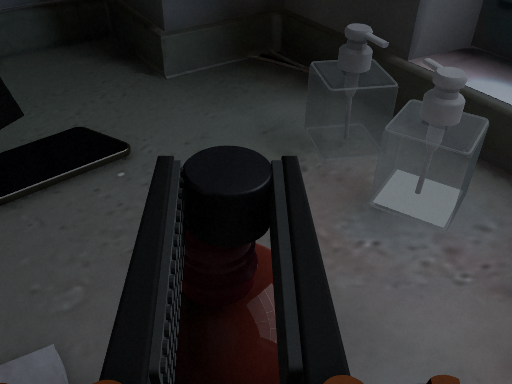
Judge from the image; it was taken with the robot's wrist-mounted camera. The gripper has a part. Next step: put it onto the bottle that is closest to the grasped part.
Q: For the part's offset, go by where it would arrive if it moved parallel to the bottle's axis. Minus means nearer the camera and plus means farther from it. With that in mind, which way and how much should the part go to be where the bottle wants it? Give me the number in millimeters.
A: -1.8 mm

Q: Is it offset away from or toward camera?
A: Away

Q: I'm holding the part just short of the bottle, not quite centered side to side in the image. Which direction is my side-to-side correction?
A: Leftward.

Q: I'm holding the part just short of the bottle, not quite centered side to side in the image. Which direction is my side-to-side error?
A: Rightward.
